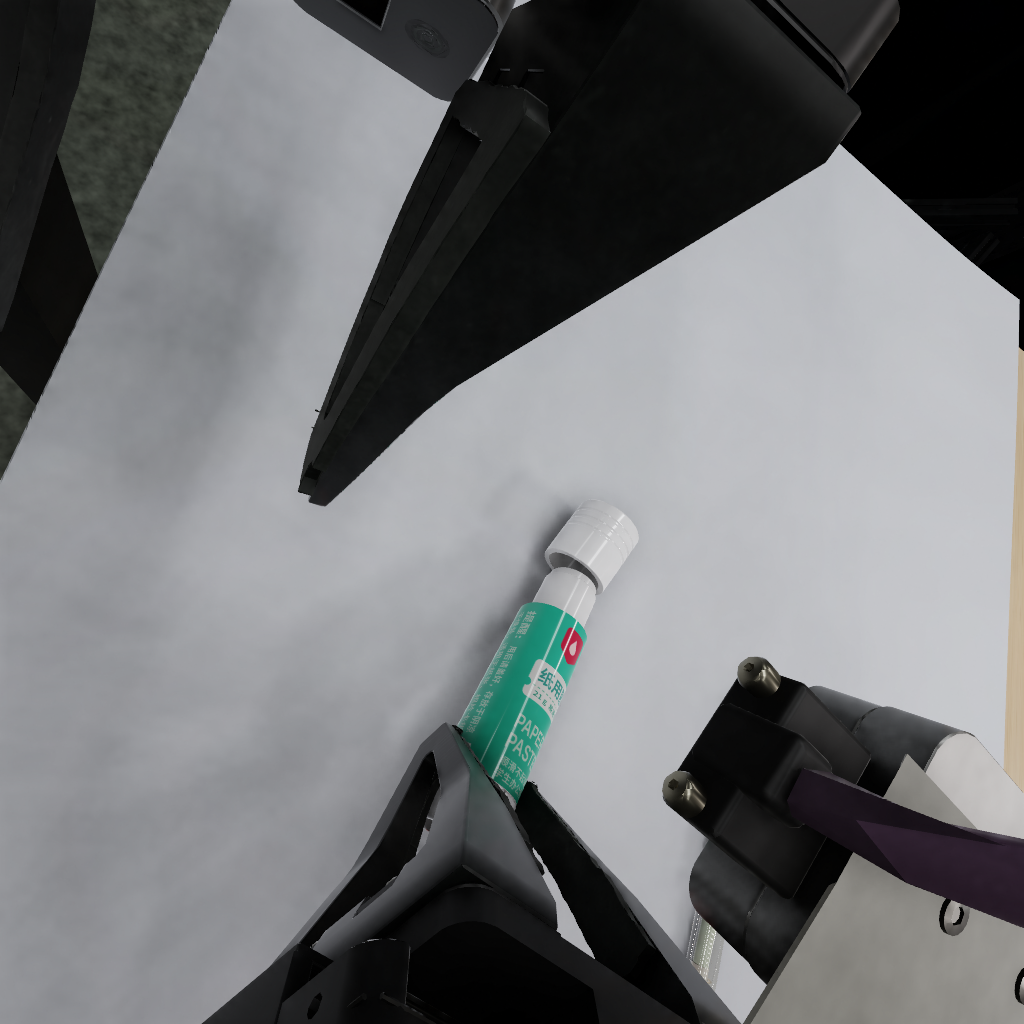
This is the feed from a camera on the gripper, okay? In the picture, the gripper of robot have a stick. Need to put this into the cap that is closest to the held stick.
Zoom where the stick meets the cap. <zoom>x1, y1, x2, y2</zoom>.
<zoom>390, 450, 700, 760</zoom>
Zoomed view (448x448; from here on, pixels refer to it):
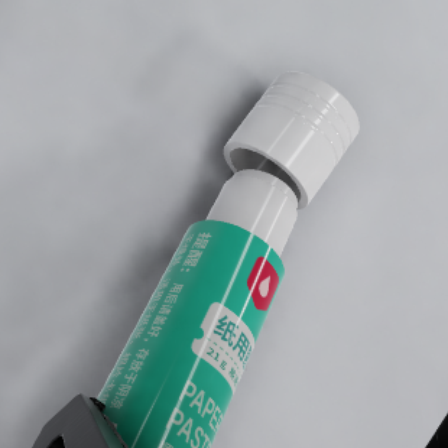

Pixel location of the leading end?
(264, 193)

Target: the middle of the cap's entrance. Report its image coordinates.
(264, 176)

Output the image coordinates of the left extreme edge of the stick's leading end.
(233, 175)

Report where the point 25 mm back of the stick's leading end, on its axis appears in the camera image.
(224, 274)

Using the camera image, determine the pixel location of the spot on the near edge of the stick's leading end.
(275, 176)

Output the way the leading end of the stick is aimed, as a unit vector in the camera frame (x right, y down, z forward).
[0.42, -0.67, 0.61]

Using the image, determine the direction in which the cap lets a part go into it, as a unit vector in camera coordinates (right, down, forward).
[0.58, -0.71, 0.40]

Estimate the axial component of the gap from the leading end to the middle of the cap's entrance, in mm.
3 mm

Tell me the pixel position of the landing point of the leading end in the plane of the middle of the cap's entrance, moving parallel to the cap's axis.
(271, 182)

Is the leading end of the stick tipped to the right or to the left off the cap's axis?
Left

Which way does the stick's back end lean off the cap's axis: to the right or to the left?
Right

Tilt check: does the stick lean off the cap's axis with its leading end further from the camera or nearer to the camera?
Further

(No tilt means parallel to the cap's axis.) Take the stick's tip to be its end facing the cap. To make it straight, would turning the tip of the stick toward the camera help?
Yes

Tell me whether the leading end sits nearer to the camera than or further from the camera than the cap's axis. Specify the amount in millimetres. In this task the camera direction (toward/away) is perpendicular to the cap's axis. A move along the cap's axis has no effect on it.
Further, 1 mm

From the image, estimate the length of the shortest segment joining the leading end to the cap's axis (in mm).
2 mm
